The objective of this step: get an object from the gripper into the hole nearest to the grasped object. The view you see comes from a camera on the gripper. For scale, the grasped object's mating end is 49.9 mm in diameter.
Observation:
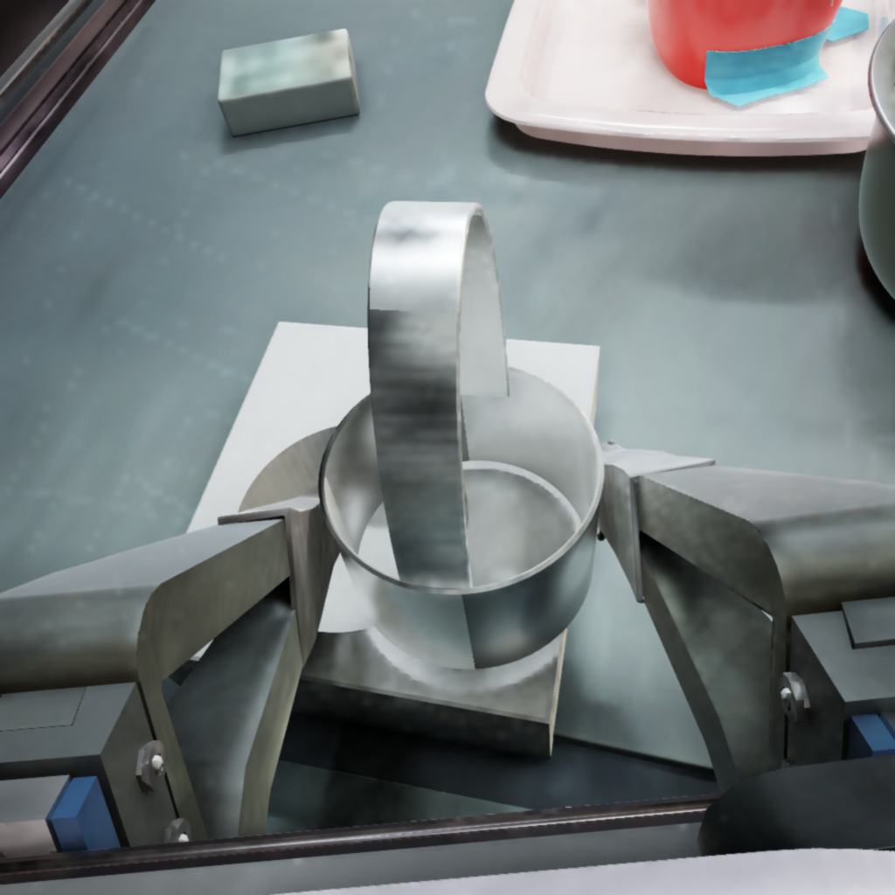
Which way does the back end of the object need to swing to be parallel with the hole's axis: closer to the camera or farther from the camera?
closer
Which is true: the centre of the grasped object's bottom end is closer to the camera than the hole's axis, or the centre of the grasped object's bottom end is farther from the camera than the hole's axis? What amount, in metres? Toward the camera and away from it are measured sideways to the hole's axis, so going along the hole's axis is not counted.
closer, 0.020 m
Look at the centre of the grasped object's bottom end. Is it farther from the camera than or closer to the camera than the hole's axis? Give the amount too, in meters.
closer, 0.020 m
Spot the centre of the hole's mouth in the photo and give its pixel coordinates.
(349, 518)
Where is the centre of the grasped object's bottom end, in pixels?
(472, 553)
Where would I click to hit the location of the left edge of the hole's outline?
(234, 556)
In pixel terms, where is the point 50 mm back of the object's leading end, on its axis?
(448, 395)
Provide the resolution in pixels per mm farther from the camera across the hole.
3.8
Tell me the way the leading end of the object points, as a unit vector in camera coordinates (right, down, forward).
[0.10, 0.61, 0.79]
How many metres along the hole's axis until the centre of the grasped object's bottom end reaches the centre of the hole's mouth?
0.003 m
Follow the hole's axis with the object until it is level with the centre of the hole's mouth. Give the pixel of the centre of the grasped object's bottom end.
(473, 561)
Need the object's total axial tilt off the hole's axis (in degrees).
3°
